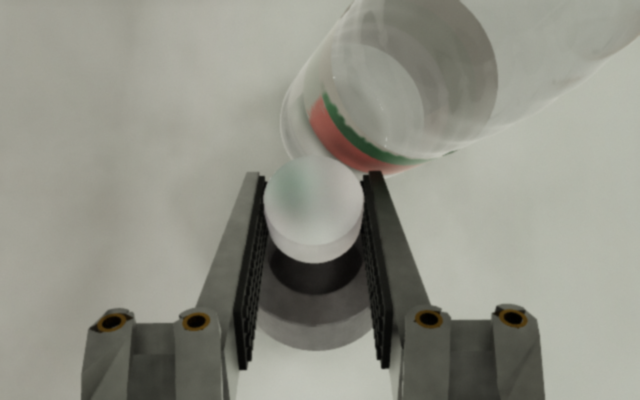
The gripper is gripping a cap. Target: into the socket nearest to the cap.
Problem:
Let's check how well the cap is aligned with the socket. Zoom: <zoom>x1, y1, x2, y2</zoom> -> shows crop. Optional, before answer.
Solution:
<zoom>230, 120, 450, 340</zoom>
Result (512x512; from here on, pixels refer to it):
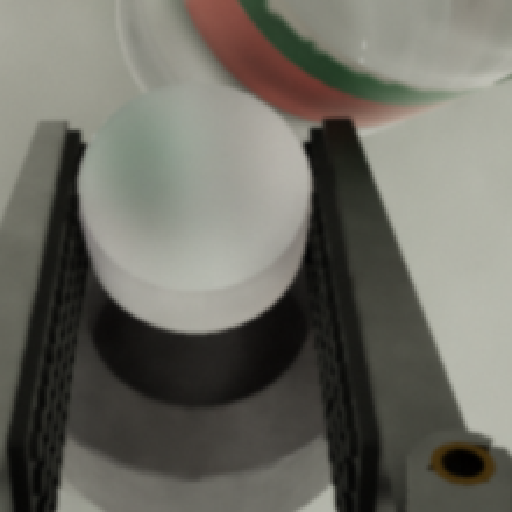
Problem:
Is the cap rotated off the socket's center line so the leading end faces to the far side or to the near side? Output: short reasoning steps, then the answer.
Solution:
Leading end at (196, 233)
10 mm back along its center line: (195, 207)
If it were straight, that would be at (194, 195)
The difference has a component of 11.3 px to the near side
At about 5.56 px/mm, that's 11.3 / 5.56 = 2.0 mm
Its back end leans asin(2.0 / 10) = 12° that way, so its leading end points to the far side
Answer: Far side
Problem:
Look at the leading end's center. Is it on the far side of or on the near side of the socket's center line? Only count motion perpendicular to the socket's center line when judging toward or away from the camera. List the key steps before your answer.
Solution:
Leading end at (196, 233), socket at (199, 305)
Gap along the axis ≈ 17.9 mm
Pushed straight in, it lands at (199, 295)
Its miss has a component of 10.1 px to the far side
Scale that way ≈ 5.25 px/mm
Offset = 10.1 / 5.25 = 1.9 mm
Answer: Far side
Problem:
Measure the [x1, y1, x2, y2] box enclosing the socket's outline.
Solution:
[86, 213, 311, 406]
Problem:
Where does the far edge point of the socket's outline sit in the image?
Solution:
(195, 213)
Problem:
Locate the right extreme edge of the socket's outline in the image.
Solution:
(311, 300)
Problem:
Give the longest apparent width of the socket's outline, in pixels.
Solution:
225 px
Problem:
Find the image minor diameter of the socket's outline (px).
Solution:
193 px
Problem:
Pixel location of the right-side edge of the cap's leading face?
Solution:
(303, 229)
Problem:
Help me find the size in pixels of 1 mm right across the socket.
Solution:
6.2
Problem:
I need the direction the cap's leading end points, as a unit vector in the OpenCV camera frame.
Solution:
[0.00, 0.42, 0.91]
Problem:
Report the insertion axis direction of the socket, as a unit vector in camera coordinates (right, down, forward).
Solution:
[0.02, 0.59, 0.81]
